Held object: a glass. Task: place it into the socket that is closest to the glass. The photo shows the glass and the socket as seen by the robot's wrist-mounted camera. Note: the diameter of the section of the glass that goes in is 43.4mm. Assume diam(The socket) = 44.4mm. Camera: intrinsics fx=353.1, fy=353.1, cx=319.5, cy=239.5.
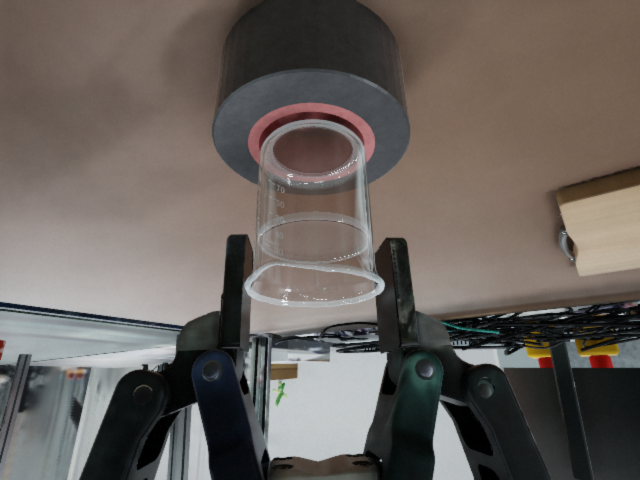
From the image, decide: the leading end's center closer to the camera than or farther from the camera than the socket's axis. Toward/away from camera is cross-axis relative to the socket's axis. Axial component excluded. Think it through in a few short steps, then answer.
Leading end at (313, 150), socket at (311, 148)
Gap along the axis ≈ 2.3 mm
Pushed straight in, it lands at (313, 146)
Its miss has a component of 2.9 px closer to the camera
Scale that way ≈ 1.47 px/mm
Offset = 2.9 / 1.47 = 2.0 mm
So: Closer
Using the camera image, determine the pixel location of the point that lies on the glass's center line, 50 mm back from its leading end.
(314, 263)
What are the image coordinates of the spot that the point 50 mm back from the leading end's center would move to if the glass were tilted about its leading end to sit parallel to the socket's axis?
(313, 264)
